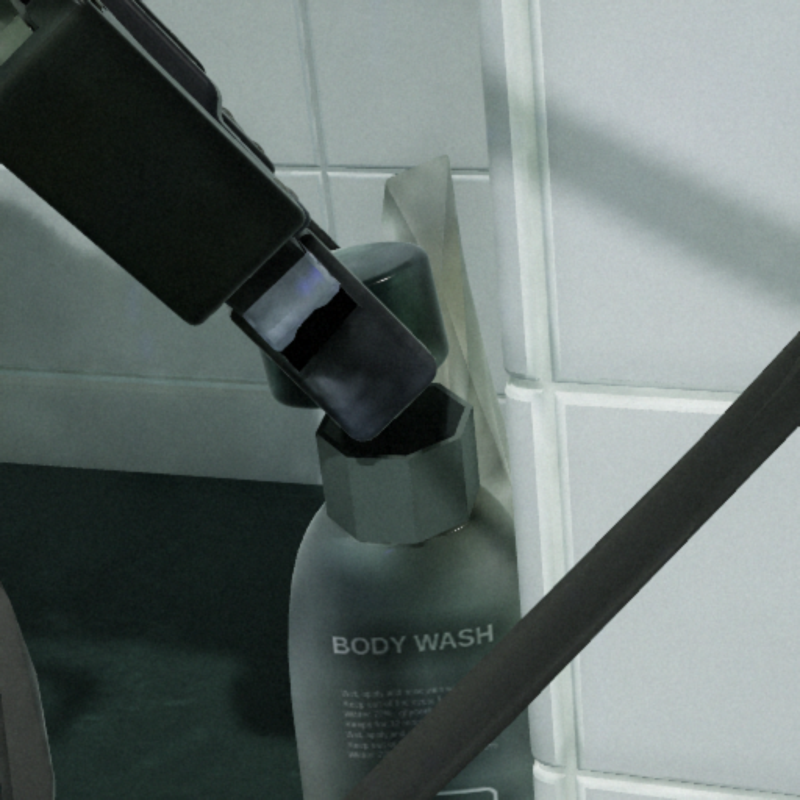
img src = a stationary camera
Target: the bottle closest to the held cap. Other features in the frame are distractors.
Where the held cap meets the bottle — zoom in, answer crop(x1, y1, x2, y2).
crop(180, 180, 590, 590)
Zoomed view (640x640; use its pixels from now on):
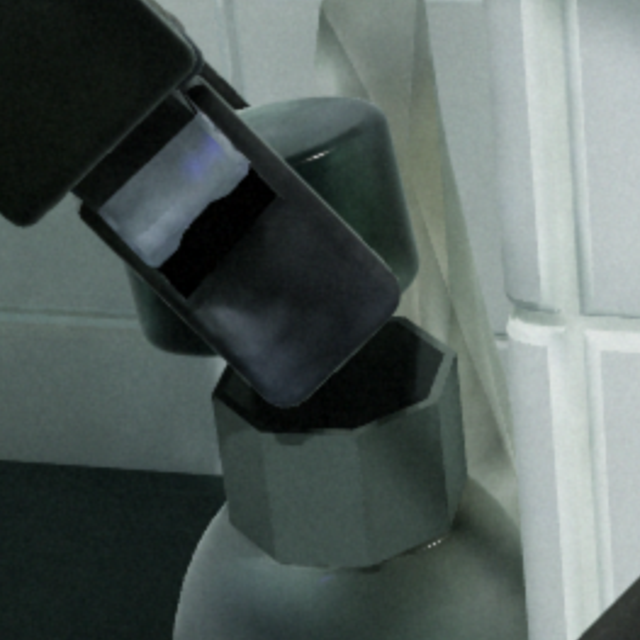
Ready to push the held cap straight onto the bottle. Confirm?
No. Swing the held cap's back end 7° to the right and 12° toward the viewer, pivoting on its lower end. Shift the held cap 6 mm to the right and 8 mm toward the viewer. Then push it straight on.
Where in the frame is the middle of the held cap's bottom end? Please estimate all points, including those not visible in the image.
(282, 309)
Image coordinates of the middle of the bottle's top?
(333, 371)
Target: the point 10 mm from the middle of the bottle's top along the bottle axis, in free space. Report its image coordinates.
(326, 303)
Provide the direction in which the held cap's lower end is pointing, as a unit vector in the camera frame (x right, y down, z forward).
[0.22, 0.92, 0.31]
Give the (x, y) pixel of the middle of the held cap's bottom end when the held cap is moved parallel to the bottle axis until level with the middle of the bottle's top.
(286, 347)
